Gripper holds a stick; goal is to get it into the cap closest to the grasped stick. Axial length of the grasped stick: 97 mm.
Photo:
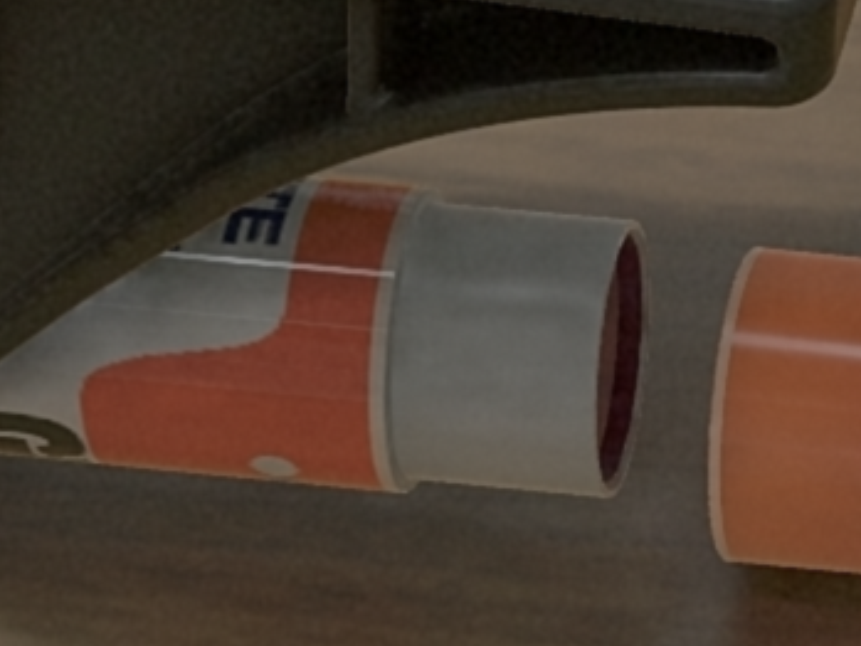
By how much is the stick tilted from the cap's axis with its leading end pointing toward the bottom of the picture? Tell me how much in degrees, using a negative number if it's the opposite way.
-0.1

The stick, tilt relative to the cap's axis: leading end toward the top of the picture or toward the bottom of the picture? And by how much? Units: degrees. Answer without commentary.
0.1 deg up

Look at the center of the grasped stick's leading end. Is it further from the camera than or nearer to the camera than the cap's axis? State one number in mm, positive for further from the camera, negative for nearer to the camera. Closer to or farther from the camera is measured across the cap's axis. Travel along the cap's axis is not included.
-3.8

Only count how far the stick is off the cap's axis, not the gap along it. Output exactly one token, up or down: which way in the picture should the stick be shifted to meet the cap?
down

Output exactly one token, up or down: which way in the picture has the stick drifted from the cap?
up

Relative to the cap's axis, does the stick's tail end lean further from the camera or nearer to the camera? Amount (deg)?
1.4 deg nearer

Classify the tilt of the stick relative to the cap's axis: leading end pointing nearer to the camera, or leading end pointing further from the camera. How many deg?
1.4 deg further
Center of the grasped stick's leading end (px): (623, 359)
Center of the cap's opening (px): (740, 404)
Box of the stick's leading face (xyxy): [595, 221, 650, 496]
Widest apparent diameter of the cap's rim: 289 px
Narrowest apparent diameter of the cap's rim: 54 px
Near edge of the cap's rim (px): (712, 401)
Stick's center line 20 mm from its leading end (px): (398, 338)
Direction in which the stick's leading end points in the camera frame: [0.98, 0.10, -0.18]
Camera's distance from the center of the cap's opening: 62.9 cm
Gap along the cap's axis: 9.9 mm
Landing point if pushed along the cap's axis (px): (735, 370)
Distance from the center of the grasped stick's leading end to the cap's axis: 4.8 mm
